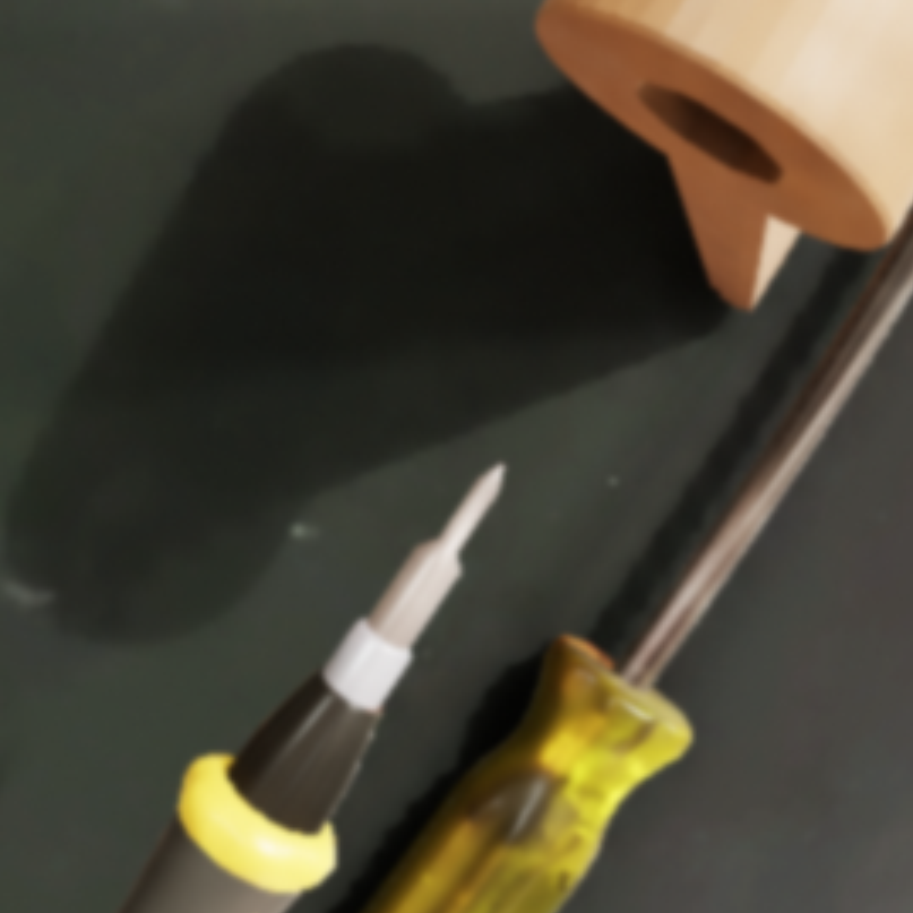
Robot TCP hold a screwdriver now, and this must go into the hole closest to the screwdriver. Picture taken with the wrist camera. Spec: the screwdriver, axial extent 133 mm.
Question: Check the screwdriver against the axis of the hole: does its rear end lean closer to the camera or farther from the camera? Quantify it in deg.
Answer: farther, 2 degrees
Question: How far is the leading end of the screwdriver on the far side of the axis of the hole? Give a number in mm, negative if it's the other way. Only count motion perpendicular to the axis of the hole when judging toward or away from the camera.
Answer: -1.8
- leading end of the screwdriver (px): (501, 464)
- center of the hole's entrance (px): (709, 133)
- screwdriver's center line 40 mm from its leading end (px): (234, 856)
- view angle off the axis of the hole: 76 degrees
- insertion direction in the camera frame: [0.52, -0.82, -0.24]
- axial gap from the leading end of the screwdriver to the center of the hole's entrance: 31.4 mm
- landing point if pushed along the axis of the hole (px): (713, 129)
